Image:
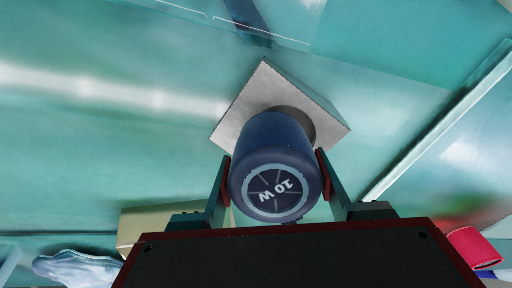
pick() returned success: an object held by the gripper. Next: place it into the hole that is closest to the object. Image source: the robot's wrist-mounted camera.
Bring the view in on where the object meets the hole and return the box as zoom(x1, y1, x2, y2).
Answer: zoom(200, 80, 350, 230)
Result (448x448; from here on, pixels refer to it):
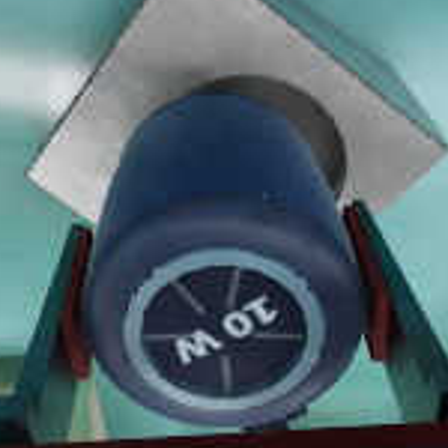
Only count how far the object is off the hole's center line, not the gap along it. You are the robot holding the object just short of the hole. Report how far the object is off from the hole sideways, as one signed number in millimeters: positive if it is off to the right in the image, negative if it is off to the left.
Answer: -11.0 mm
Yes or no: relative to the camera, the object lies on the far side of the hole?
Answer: Yes
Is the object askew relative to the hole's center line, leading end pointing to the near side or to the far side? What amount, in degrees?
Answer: far side, 2.5°
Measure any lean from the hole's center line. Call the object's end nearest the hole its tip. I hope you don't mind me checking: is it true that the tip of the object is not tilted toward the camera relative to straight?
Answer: Yes
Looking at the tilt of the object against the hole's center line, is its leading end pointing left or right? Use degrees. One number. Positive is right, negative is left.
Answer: -7.7
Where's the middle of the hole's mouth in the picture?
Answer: x=247, y=169
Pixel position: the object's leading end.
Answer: x=214, y=184
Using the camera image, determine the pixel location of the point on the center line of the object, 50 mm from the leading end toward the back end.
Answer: x=218, y=254
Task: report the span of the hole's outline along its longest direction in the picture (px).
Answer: 194 px
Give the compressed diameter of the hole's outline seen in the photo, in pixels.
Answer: 175 px
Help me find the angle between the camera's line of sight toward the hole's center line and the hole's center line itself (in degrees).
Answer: 25.4°
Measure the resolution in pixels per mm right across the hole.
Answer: 2.5
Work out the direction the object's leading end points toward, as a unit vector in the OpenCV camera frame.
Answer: [0.04, -0.44, 0.90]
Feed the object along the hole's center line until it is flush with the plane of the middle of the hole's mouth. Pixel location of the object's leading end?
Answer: x=218, y=169
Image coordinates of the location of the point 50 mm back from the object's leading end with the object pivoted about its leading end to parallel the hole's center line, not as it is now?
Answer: x=195, y=256
